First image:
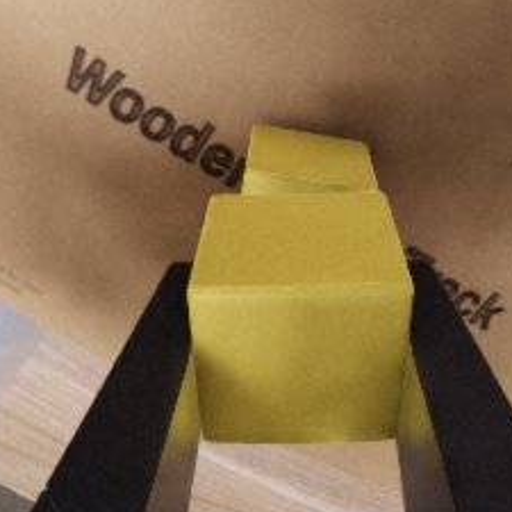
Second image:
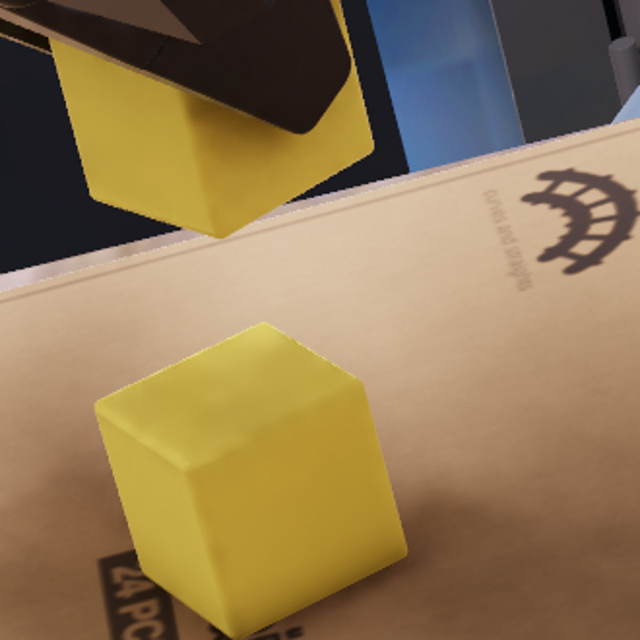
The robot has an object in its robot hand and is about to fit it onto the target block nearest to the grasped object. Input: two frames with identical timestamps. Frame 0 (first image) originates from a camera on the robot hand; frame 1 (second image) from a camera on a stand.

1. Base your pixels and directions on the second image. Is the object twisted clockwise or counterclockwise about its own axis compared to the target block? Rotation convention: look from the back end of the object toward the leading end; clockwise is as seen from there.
counterclockwise
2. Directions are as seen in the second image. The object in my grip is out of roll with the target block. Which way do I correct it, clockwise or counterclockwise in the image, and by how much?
Clockwise, by 12°.
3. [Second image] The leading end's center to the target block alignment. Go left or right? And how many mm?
8 mm left
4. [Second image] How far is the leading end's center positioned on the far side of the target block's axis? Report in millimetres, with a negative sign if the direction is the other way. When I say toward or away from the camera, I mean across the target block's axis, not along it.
6
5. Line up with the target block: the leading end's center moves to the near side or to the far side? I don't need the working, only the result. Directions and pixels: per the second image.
near side
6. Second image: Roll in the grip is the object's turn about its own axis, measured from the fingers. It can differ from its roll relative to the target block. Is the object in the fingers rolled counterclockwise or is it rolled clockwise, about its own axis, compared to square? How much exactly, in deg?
1° counterclockwise
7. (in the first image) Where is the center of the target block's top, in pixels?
[300, 240]
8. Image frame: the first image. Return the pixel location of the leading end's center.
[298, 266]
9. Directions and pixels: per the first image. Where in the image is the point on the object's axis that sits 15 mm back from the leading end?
[299, 325]
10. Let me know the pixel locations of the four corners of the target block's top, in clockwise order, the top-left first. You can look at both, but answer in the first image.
[245, 168], [381, 191], [350, 303], [224, 283]
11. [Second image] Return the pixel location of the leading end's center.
[233, 176]
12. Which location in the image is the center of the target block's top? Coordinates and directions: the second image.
[225, 390]
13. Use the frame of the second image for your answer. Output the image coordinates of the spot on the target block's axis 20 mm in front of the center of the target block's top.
[185, 245]
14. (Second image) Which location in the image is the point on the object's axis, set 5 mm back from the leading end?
[224, 140]
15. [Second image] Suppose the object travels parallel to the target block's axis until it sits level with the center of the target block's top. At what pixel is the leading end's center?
[281, 353]
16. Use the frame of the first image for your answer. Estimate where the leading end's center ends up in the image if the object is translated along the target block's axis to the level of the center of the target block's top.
[297, 195]
